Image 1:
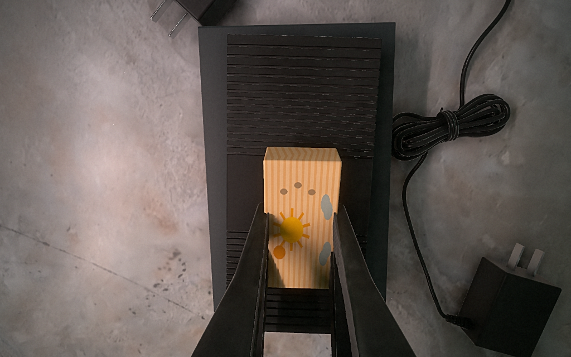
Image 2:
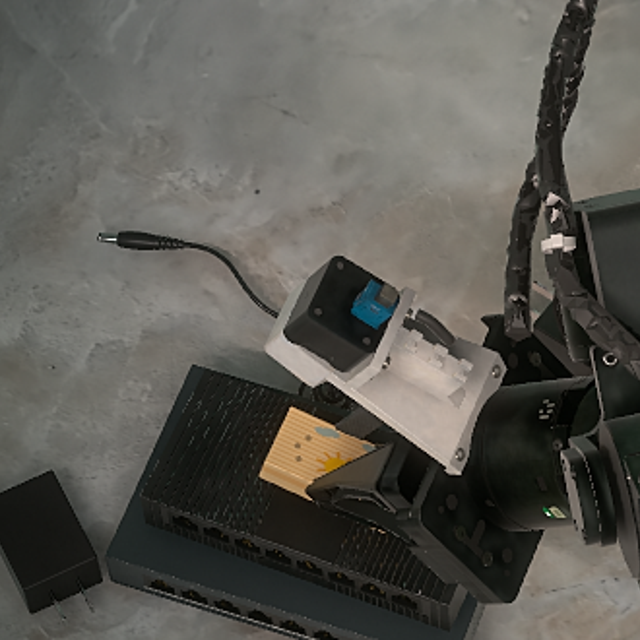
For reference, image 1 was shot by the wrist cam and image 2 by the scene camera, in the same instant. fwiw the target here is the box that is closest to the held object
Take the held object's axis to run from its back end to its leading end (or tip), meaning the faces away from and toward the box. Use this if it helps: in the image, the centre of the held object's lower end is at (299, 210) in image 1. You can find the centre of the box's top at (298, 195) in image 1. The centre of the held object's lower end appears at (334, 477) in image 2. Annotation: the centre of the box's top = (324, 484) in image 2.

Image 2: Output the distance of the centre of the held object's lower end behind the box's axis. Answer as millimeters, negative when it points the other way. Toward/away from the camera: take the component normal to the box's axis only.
-2

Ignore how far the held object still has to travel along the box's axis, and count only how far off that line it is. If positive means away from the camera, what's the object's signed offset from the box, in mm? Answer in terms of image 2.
-2 mm

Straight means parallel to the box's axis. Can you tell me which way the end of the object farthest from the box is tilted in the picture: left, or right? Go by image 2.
Right

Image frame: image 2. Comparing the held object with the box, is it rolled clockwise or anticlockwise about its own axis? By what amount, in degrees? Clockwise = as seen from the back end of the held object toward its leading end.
1 degree anticlockwise

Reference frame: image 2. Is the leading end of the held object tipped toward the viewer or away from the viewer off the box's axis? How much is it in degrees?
7 degrees away

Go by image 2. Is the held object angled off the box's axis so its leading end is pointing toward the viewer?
No
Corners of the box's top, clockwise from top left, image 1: (226, 32), (383, 37), (360, 336), (225, 331)
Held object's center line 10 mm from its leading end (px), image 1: (299, 221)
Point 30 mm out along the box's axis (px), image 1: (300, 212)
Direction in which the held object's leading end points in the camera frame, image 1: [0.03, -0.39, 0.92]
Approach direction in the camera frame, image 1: [0.02, -0.16, 0.99]
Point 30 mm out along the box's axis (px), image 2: (321, 450)
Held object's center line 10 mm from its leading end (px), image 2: (338, 468)
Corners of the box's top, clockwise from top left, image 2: (205, 366), (508, 472), (449, 606), (138, 496)
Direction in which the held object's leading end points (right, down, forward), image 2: [-0.24, 0.44, 0.87]
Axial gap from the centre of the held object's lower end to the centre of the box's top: 8 mm
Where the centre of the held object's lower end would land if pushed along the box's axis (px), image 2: (335, 486)
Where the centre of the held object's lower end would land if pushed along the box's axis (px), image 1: (299, 205)

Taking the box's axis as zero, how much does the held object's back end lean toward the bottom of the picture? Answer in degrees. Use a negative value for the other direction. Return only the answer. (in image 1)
14

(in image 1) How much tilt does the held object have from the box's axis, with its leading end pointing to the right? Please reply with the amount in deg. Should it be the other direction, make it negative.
0
